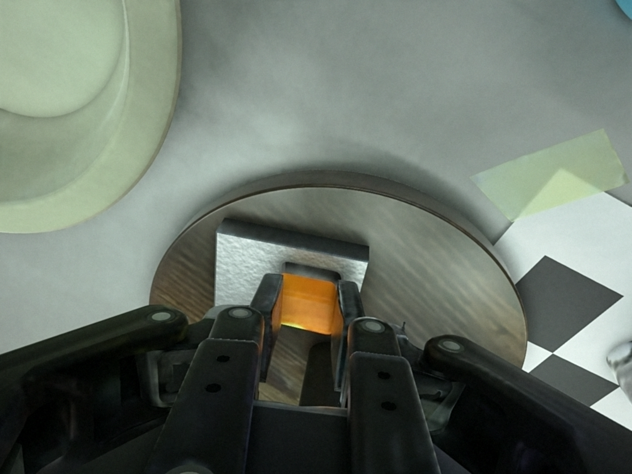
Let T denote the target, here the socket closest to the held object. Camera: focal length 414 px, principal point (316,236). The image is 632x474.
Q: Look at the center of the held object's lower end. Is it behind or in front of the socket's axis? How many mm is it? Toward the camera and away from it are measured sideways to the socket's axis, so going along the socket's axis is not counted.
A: 1 mm behind

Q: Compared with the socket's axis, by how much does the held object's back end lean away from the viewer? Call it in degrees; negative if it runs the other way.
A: -5

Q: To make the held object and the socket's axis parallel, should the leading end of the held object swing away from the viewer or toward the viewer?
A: toward
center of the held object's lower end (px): (307,293)
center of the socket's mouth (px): (310,285)
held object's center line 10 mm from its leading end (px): (303,309)
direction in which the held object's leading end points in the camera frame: [0.12, -0.45, 0.89]
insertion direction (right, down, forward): [0.12, -0.52, 0.84]
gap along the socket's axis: 5 mm
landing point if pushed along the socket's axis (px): (309,285)
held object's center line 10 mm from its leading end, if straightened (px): (303,311)
